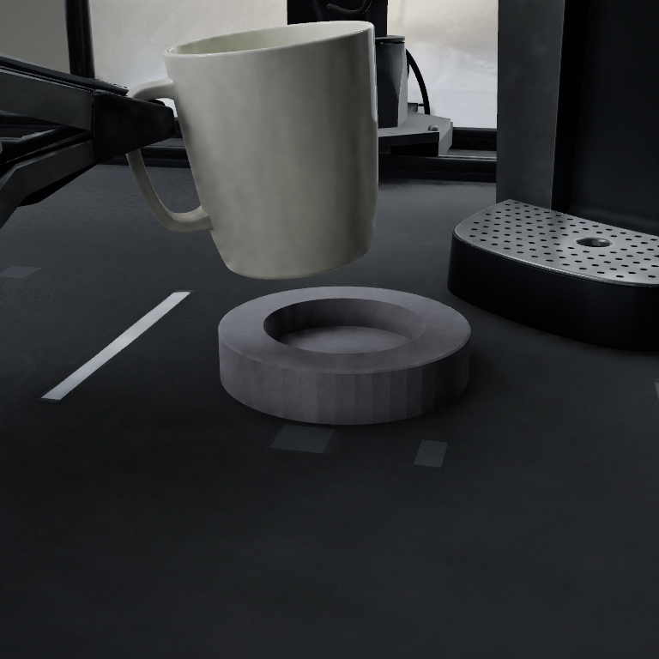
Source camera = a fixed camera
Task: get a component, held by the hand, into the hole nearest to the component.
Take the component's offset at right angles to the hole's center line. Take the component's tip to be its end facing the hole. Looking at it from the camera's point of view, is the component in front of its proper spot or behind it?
front

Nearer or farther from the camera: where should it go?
farther

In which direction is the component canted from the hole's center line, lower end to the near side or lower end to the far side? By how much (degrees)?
3 degrees to the far side

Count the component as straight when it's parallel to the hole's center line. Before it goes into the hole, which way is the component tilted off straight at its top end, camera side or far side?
Camera side

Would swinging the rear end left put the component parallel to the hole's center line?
No

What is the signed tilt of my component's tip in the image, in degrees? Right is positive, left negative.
7°
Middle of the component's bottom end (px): (298, 255)
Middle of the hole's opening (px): (344, 323)
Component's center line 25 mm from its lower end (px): (290, 196)
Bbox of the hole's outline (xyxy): [263, 298, 425, 353]
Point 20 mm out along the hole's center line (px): (344, 279)
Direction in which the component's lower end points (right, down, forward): [0.12, 0.91, 0.39]
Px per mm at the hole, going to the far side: 0.8
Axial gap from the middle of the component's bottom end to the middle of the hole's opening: 0.0331 m
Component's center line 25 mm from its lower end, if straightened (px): (297, 195)
